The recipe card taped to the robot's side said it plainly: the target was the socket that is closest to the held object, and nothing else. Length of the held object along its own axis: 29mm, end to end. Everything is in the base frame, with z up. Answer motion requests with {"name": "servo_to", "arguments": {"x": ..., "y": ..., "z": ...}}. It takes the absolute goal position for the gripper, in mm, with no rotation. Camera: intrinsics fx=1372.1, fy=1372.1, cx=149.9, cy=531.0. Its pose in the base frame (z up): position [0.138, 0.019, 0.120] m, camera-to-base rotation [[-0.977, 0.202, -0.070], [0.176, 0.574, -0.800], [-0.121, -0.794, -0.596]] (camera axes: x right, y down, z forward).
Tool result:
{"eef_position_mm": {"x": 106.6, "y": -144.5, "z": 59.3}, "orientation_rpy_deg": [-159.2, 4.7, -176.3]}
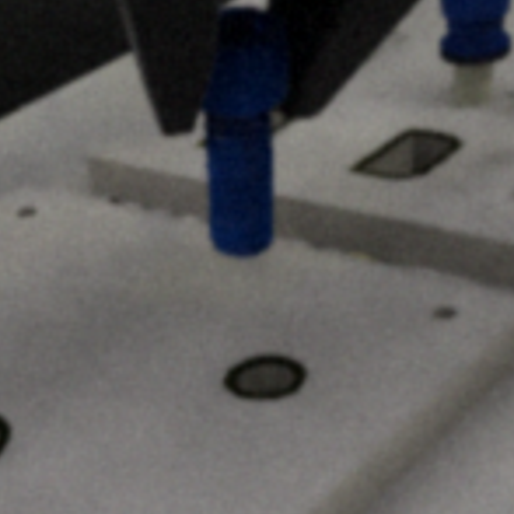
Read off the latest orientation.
[-159.2, 4.7, -176.3]
